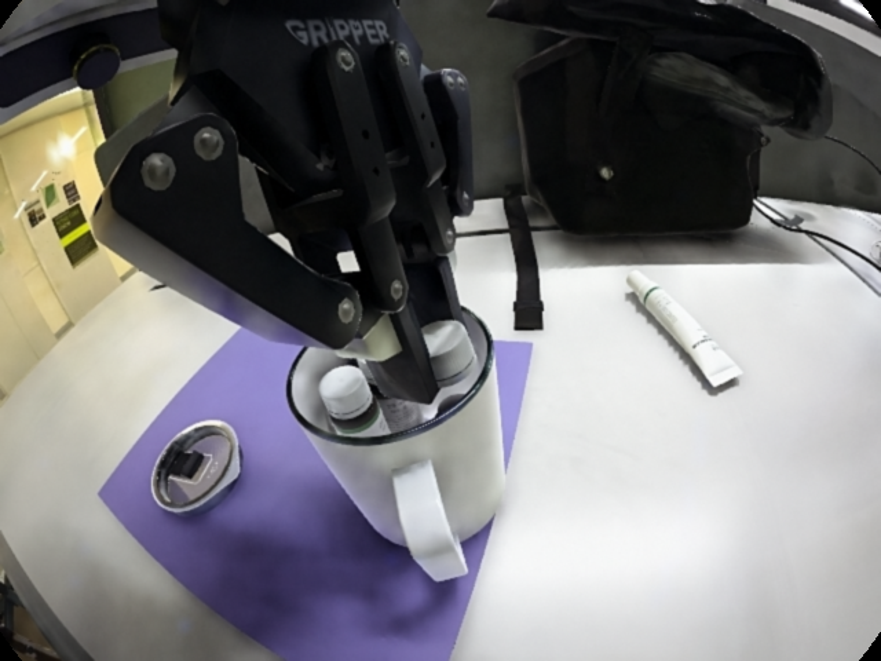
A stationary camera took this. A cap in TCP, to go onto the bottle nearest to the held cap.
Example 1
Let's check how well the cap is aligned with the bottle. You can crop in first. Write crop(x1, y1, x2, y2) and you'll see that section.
crop(360, 320, 510, 470)
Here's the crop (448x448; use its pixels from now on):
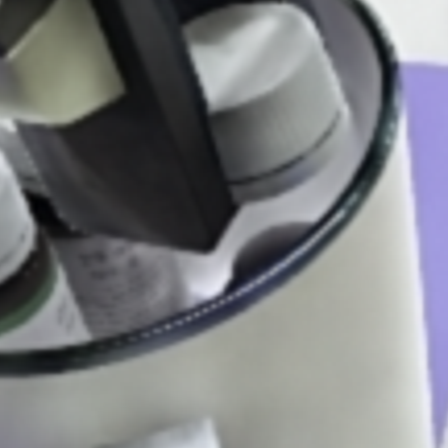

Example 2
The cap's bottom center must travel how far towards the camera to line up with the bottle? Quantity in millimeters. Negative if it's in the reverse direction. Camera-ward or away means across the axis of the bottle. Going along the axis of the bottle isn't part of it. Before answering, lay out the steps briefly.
Bottom at [262, 142], bottle at [291, 265]
Gap along the axis ≈ 22.2 mm
Pushed straight on, it lands at [289, 266]
Its miss has a component of 0.3 px towards the camera
Scale that way ≈ 5.59 px/mm
Offset = 0.3 / 5.59 = 0.1 mm
Answer: -0.1

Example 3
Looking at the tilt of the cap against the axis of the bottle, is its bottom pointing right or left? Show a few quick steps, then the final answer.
Bottom at [262, 142]
10 mm back along its center line: [233, 77]
If it were straight, that would be at [247, 77]
The difference has a component of 14.2 px left
At about 8.94 px/mm, that's 14.2 / 8.94 = 1.6 mm
Its top leans asin(1.6 / 10) = 9° that way, so its bottom points right
Answer: Right
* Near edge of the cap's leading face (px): [273, 200]
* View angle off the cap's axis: 54 deg
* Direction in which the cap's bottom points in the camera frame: [0.33, 0.80, 0.51]
